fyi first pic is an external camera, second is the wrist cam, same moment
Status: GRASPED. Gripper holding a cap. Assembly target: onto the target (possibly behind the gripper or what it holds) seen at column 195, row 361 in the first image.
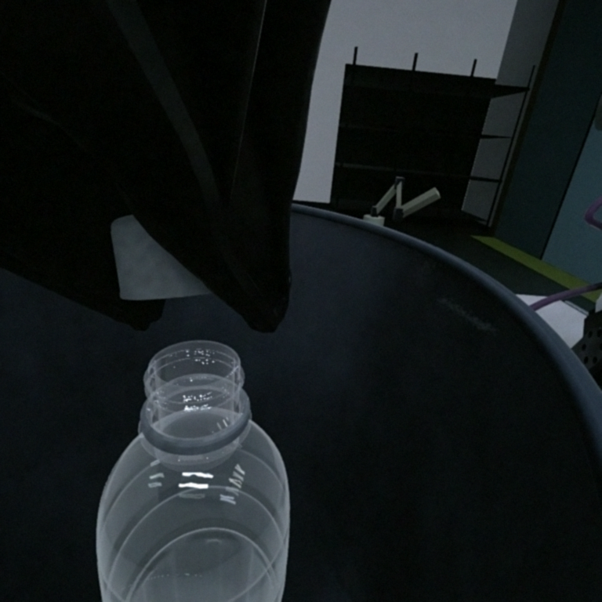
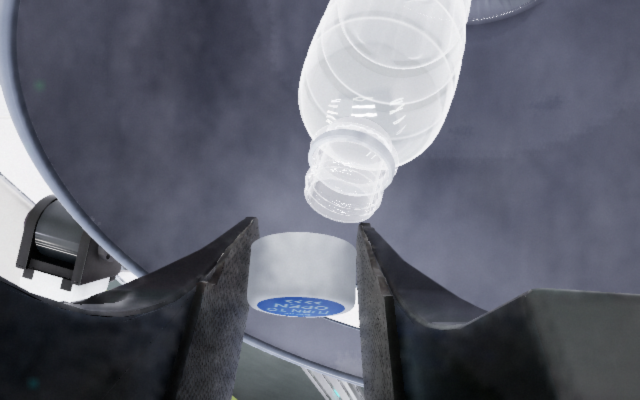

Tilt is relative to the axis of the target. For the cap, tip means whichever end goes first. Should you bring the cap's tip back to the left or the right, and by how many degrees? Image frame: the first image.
The left, 5°
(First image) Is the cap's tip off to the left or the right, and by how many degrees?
The right, 5°
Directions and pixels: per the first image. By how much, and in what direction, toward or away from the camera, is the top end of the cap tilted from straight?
17° away from the camera
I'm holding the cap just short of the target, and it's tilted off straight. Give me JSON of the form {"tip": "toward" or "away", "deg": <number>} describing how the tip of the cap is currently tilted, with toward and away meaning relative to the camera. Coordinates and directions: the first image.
{"tip": "toward", "deg": 17}
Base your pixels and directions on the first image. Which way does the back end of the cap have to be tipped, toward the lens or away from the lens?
Toward the lens
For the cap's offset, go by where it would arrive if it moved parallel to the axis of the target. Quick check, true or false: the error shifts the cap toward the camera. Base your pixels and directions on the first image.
True
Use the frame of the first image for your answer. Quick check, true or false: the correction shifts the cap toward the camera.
False
